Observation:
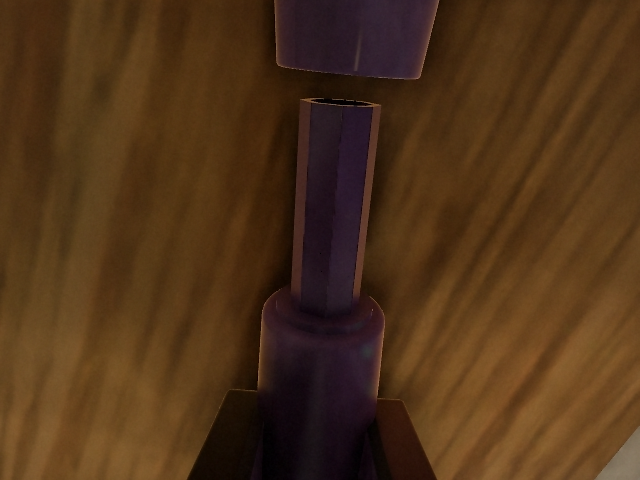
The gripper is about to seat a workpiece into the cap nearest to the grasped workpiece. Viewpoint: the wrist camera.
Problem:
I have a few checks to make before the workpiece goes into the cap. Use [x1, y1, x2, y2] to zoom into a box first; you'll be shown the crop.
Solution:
[160, 0, 550, 390]
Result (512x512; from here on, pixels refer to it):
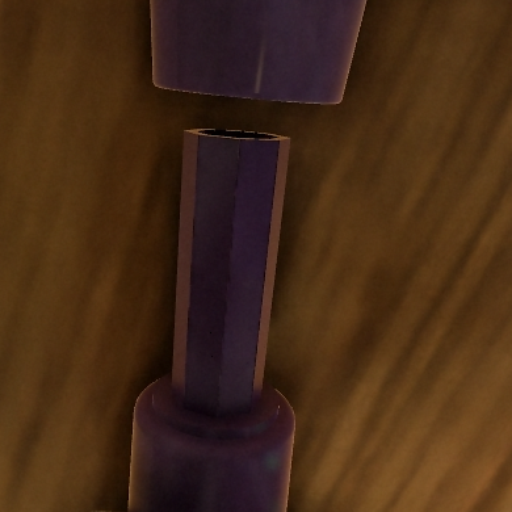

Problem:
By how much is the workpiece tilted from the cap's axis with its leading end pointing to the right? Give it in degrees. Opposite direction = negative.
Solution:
-1

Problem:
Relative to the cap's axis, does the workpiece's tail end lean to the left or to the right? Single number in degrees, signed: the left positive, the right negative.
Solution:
-1

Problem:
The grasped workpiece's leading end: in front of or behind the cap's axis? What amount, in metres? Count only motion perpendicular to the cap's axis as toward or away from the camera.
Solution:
Can't tell exactly from this view: probably between 0.0050 m in front and 0.0090 m behind. A closer look or another angle would help.

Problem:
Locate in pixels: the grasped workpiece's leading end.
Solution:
[237, 134]

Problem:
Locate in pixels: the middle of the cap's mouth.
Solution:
[246, 94]

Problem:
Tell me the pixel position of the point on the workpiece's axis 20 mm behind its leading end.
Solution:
[219, 347]

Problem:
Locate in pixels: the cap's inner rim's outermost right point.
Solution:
[331, 102]

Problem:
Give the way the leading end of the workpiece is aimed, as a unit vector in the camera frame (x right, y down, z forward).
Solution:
[0.07, -0.93, -0.37]

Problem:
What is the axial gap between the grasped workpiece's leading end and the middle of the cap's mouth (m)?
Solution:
0.0032 m

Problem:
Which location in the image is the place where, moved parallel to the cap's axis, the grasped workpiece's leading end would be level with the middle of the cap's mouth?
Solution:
[241, 93]

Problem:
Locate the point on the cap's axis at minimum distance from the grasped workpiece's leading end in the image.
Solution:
[242, 137]

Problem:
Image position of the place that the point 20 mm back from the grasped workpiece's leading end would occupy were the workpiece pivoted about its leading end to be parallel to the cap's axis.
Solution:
[216, 346]
